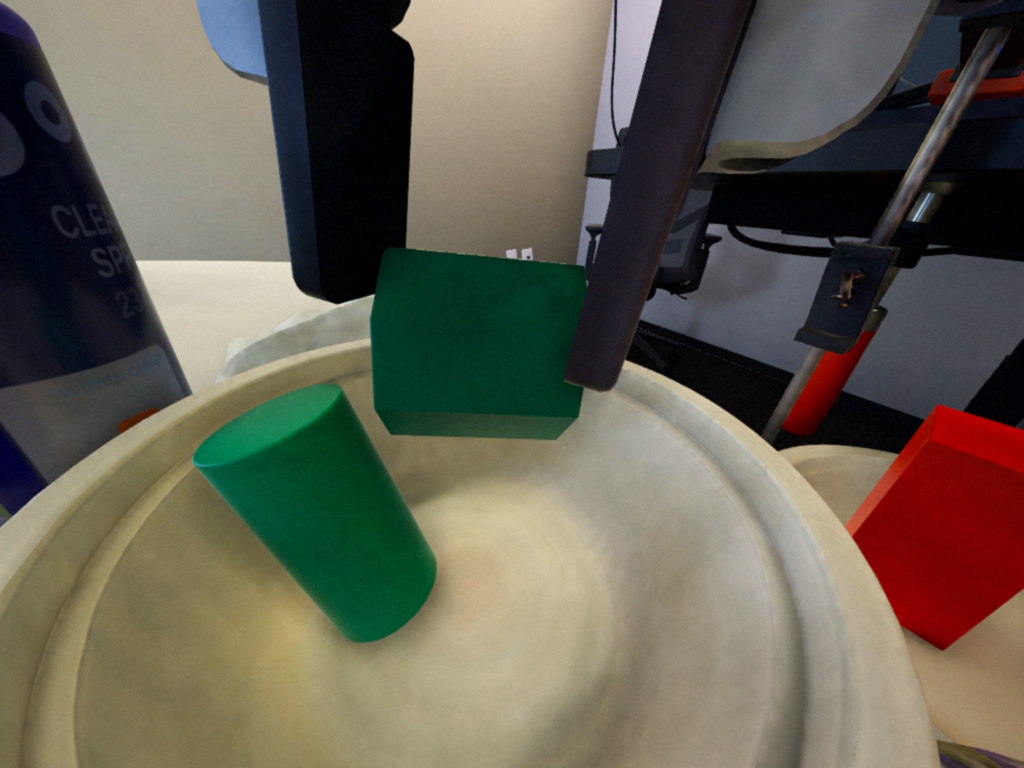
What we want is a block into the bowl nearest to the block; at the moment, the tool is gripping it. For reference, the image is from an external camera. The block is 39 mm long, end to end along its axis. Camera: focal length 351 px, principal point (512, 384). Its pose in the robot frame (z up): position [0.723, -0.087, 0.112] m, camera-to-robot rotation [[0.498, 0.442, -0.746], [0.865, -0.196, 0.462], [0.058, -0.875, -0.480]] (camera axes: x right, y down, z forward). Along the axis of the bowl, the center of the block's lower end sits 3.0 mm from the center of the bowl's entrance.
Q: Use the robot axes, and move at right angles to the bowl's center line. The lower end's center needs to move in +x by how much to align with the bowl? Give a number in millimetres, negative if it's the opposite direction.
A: 4.8

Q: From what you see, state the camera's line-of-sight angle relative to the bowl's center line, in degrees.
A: 51°

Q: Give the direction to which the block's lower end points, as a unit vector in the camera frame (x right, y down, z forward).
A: [-0.09, 0.93, 0.34]

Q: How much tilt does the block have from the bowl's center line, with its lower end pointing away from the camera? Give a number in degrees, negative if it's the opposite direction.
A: -8

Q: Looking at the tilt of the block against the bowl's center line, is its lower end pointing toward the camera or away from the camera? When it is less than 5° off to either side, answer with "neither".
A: toward

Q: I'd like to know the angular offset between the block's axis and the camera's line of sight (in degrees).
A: 63°

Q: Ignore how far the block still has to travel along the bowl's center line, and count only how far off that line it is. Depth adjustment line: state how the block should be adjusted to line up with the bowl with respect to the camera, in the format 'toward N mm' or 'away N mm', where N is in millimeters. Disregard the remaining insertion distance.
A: toward 6.4 mm

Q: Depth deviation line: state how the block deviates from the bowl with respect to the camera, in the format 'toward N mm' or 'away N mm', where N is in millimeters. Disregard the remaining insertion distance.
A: away 6.4 mm

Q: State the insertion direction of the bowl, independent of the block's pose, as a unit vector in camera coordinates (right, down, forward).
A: [-0.06, 0.88, 0.48]

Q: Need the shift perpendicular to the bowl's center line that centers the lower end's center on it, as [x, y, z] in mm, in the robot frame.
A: [4.8, -4.8, 0.0]

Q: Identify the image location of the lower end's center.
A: (476, 421)

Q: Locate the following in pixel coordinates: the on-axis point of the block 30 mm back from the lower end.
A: (483, 297)

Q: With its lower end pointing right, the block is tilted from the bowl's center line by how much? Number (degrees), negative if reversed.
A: -3

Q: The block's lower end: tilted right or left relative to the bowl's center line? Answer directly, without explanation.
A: left

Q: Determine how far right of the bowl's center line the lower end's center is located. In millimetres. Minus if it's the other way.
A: 2.5

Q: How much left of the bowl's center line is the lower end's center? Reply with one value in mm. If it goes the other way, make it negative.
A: -2.5

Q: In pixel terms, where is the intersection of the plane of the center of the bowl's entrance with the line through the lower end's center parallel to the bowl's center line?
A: (475, 431)

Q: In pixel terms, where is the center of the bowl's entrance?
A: (465, 447)

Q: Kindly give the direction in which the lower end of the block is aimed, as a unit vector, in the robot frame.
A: [0.11, -0.10, -0.99]

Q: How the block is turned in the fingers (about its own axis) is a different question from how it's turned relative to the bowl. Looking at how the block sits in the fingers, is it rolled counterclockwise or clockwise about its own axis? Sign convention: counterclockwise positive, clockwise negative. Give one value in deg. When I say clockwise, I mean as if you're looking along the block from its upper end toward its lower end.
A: 24

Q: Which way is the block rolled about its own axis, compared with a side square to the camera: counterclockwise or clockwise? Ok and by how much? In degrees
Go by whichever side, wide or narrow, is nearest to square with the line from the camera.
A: counterclockwise, 2°

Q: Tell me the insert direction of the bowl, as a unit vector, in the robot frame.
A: [0.00, 0.00, -1.00]
